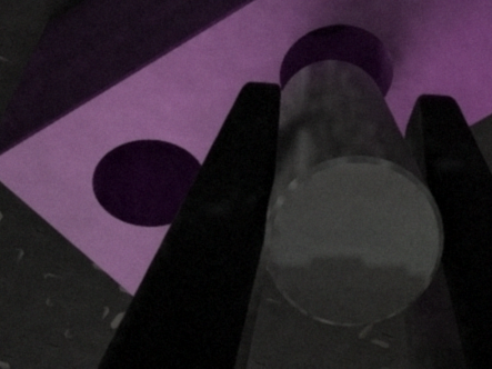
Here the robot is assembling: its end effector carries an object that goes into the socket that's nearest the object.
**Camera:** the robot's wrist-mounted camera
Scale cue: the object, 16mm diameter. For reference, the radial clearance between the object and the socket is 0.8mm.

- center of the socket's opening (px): (337, 75)
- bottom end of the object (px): (331, 111)
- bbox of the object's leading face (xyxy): [277, 59, 384, 163]
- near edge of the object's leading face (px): (321, 60)
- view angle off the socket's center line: 31.7°
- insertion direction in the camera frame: [-0.15, -0.49, 0.86]
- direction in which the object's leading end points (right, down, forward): [-0.11, -0.16, 0.98]
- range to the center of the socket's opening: 12.0 cm
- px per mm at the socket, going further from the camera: 5.5
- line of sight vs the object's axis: 14.1°
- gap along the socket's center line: 4.7 mm
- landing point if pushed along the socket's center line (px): (328, 95)
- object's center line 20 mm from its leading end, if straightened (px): (346, 198)
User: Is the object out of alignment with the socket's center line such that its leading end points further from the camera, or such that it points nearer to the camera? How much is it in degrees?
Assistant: 20.1° further
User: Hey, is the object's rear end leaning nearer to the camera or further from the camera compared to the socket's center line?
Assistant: nearer
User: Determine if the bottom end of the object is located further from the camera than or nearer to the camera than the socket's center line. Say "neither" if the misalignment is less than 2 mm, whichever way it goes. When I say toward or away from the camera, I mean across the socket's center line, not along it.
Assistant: further
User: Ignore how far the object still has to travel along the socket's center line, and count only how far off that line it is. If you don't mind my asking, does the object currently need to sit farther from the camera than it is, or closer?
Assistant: closer
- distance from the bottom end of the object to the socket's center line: 3.7 mm
